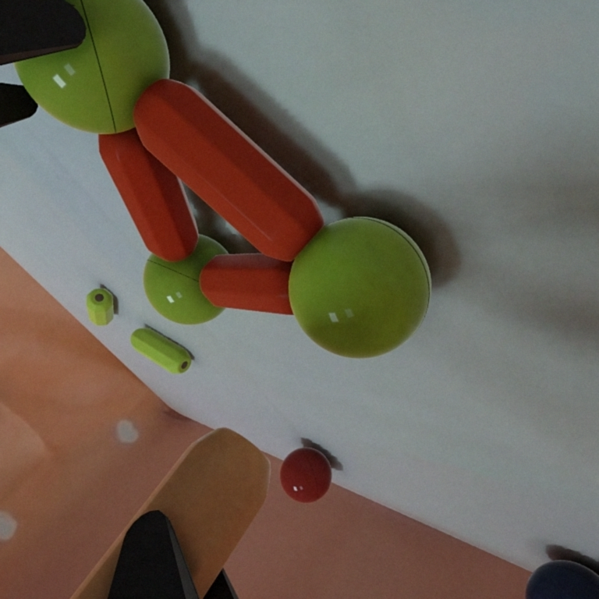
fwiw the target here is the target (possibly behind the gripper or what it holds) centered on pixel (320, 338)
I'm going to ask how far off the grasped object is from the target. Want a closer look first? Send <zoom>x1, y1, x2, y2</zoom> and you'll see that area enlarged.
<zoom>160, 240, 400, 480</zoom>
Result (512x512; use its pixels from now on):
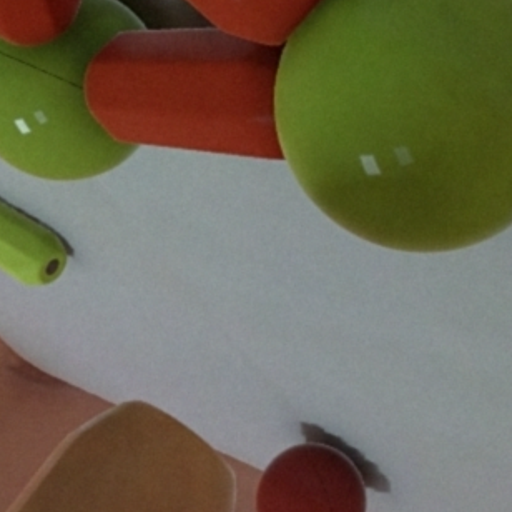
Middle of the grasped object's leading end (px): [329, 232]
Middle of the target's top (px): [342, 210]
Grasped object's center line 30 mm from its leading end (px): [161, 470]
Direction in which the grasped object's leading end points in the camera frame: [0.54, -0.69, 0.48]
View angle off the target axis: 65°
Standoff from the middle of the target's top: 2 mm
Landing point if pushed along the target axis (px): [340, 217]
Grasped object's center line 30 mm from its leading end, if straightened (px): [155, 466]
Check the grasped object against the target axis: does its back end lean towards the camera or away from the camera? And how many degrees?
Towards, 1°
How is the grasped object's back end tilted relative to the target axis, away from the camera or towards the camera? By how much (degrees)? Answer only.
Towards, 1°
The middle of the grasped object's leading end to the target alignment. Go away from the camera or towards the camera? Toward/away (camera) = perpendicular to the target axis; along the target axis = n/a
Towards
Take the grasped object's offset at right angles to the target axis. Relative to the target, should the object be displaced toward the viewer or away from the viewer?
Toward the viewer
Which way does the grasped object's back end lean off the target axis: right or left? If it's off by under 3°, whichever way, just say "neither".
neither
